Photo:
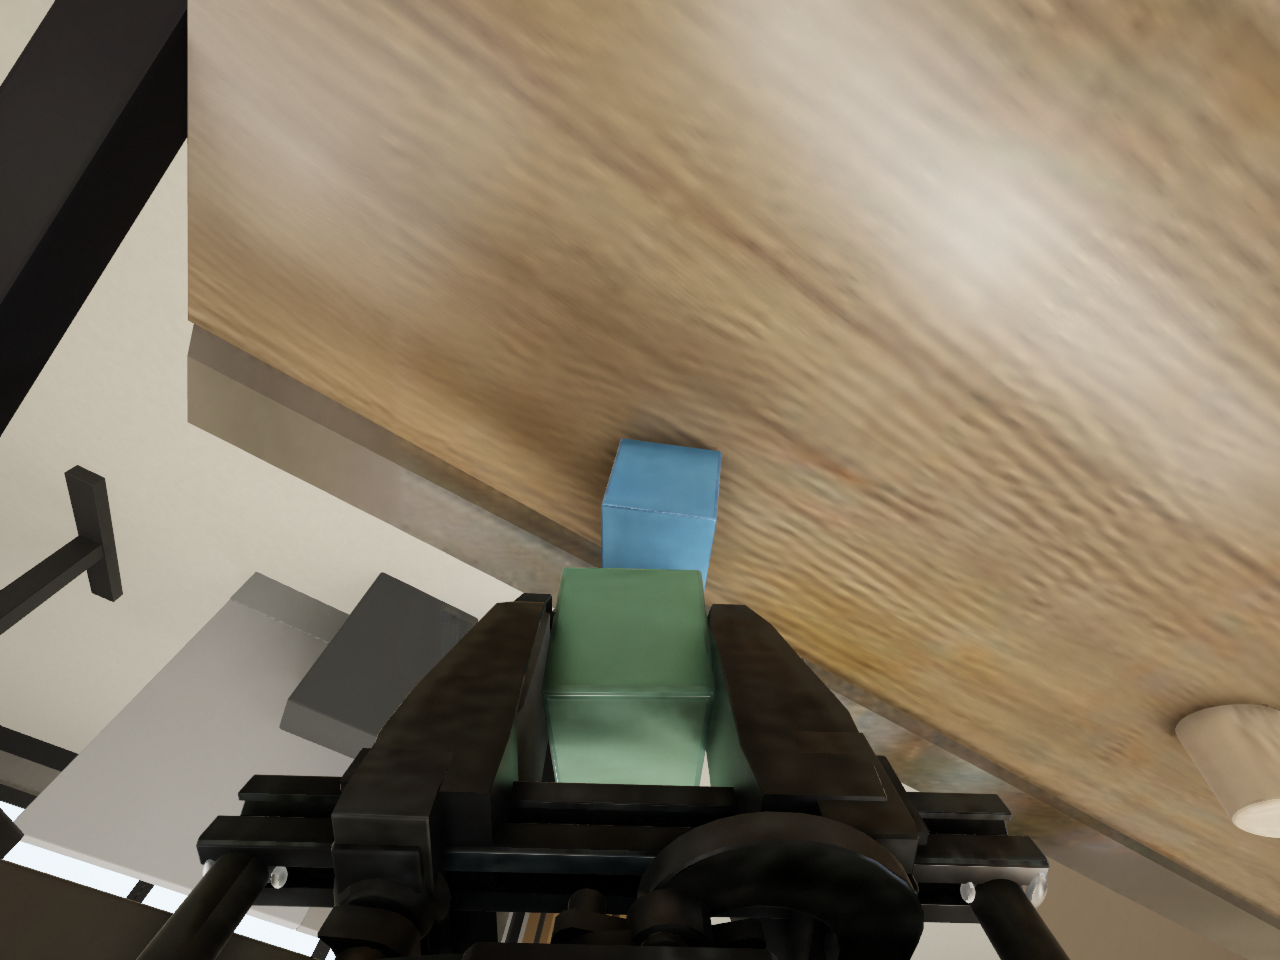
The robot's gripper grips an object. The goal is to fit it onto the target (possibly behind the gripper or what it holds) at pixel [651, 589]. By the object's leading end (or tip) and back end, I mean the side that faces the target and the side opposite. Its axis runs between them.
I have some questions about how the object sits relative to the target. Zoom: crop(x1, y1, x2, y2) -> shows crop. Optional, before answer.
crop(440, 430, 890, 880)
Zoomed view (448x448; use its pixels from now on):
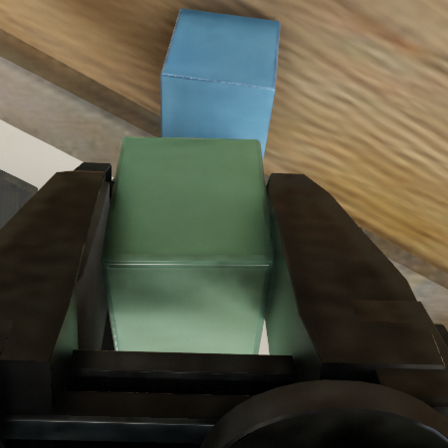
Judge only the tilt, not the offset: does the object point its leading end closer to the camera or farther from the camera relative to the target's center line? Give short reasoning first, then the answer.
If it were straight, the object would be seen about 58° from end-on
It's seen about 54° from end-on
Its back end leans 58 - 54 = 4° closer to the camera, so its leading end points farther from the camera
Final answer: farther
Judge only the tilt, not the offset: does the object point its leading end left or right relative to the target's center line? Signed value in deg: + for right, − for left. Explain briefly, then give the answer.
Leading end at (190, 223)
30 mm back along its center line: (187, 349)
If it were straight, that would be at (163, 350)
The difference has a component of 23.0 px right
At about 4.92 px/mm, that's 23.0 / 4.92 = 4.7 mm
Its back end leans asin(4.7 / 30) = 9° that way, so its leading end points left
Final answer: -9
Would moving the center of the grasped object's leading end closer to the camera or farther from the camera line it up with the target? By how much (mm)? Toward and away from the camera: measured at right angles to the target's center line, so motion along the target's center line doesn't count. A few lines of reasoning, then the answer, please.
Leading end at (190, 223), target at (211, 158)
Gap along the axis ≈ 23.3 mm
Pushed straight on, it lands at (205, 152)
Its miss has a component of 4.9 px closer to the camera
Scale that way ≈ 2.28 px/mm
Offset = 4.9 / 2.28 = 2.1 mm
Final answer: farther, 2.1 mm
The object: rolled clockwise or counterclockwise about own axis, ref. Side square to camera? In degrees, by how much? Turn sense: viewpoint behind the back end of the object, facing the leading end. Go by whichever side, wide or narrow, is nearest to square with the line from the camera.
0°
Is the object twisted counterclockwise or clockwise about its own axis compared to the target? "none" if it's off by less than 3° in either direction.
none
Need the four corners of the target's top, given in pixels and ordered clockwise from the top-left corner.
(158, 71), (277, 89), (252, 227), (160, 211)
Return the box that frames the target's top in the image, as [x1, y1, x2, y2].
[158, 71, 277, 227]
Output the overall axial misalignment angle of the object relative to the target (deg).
10°
